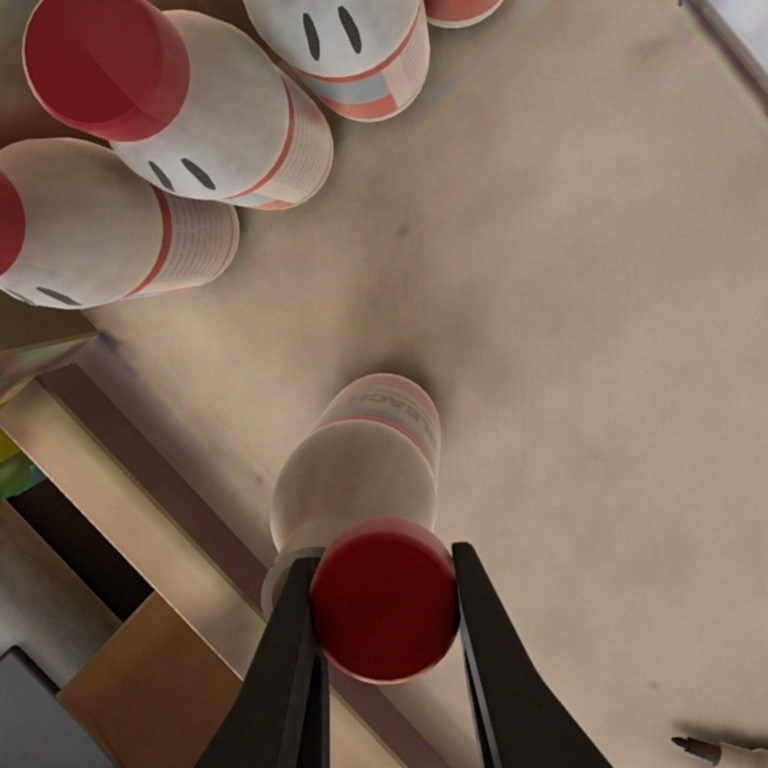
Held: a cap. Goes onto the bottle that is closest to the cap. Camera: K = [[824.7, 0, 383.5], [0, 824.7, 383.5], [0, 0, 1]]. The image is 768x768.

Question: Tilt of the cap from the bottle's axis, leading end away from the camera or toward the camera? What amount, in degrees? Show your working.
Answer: If it were straight, the cap would be seen about 24° from end-on
It's seen about 14° from end-on
Its tail end leans 24 - 14 = 10° toward the camera, so its leading end points away from the camera
So: away, 10 degrees
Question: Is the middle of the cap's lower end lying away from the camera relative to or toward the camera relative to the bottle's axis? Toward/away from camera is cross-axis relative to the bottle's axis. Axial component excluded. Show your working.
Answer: Leading end at (387, 587), bottle at (318, 601)
Gap along the axis ≈ 4.5 mm
Pushed straight on, it lands at (389, 577)
Its miss has a component of 43.8 px toward the camera
Scale that way ≈ 5.17 px/mm
Offset = 43.8 / 5.17 = 8.5 mm
So: toward
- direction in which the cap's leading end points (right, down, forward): [0.04, 0.00, 1.00]
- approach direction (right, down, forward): [0.08, -0.17, 0.98]
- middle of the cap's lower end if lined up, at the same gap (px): (314, 612)
